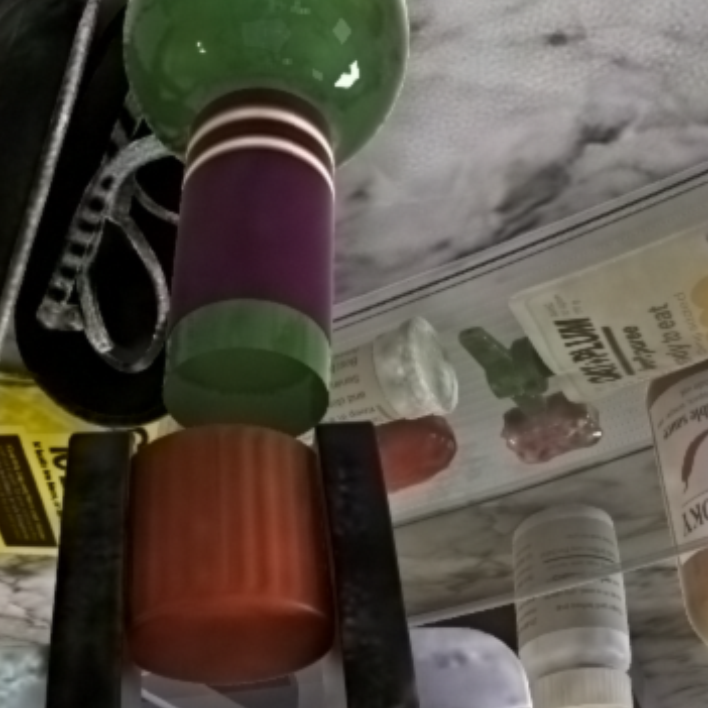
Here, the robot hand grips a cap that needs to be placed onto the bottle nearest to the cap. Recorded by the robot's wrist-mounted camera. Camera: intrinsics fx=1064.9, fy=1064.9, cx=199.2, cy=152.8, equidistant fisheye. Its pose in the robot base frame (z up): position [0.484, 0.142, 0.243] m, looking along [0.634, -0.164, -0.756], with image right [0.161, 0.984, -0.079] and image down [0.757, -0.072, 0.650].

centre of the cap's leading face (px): (222, 480)
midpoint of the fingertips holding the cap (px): (222, 474)
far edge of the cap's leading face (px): (219, 529)
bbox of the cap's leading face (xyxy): [121, 422, 324, 529]
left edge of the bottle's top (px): (161, 394)
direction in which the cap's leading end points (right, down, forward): [-0.01, -0.65, 0.76]
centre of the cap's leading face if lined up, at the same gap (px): (240, 474)
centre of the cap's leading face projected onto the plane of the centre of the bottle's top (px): (228, 407)
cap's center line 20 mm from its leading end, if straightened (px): (210, 634)
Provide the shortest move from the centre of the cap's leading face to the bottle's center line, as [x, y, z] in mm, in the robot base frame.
[-1.3, 2.3, 0.0]
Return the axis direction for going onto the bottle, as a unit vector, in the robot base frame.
[0.00, 0.00, -1.00]
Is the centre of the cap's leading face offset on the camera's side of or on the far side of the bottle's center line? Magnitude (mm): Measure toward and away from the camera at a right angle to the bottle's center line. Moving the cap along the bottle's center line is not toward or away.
far side, 1.6 mm
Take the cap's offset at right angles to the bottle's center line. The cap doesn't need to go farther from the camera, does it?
No, it doesn't.
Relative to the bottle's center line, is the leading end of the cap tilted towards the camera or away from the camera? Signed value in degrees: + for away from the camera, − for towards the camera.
+1
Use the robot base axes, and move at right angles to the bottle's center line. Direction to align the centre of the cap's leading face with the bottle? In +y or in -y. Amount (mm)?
+y, 2.3 mm
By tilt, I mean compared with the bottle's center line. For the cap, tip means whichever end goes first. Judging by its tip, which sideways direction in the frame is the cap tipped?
Left
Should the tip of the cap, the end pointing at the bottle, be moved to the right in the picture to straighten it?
Yes
